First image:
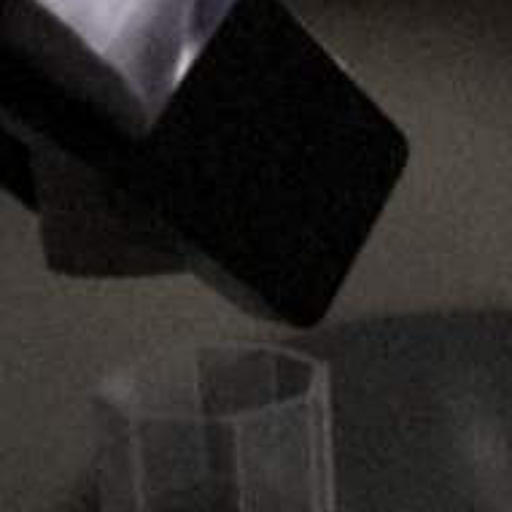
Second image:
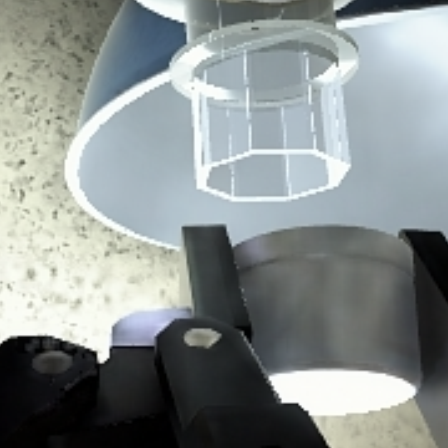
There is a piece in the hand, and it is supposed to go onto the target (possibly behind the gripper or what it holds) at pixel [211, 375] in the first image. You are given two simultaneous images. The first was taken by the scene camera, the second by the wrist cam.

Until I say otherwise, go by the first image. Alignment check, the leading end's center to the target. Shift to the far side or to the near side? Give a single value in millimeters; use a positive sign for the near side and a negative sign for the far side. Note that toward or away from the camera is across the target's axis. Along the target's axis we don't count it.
5.8
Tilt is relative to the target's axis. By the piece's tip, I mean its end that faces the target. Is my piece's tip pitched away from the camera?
Yes.
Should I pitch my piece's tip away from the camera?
No.
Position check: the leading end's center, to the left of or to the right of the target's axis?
Left
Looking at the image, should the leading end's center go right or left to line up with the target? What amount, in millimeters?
Right, 2.4 mm
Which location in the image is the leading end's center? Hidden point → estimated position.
(181, 240)
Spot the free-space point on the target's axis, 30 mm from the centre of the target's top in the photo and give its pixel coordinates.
(193, 98)
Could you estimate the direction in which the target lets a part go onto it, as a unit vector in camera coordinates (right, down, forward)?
[0.07, 0.99, 0.14]
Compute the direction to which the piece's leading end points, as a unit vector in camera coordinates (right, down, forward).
[0.15, 0.96, 0.22]
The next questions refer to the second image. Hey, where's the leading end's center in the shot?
(314, 262)
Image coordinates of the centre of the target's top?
(271, 177)
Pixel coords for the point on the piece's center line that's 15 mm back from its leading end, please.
(321, 352)
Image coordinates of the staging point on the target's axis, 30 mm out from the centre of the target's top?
(284, 357)
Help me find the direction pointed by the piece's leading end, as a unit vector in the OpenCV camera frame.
[0.00, -0.87, 0.49]
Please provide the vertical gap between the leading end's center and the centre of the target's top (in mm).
14.5 mm
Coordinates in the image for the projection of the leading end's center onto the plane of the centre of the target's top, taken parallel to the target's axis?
(307, 178)
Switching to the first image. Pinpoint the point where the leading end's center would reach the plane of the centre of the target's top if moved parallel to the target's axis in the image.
(189, 361)
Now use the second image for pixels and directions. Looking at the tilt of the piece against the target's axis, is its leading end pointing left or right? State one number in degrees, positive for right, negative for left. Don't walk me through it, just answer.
1
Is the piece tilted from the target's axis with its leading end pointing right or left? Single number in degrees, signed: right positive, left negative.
1
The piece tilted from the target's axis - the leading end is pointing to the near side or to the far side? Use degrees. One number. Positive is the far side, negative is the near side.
7
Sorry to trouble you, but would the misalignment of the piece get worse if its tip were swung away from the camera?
Yes
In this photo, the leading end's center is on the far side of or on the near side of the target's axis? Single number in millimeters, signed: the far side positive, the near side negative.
2.0
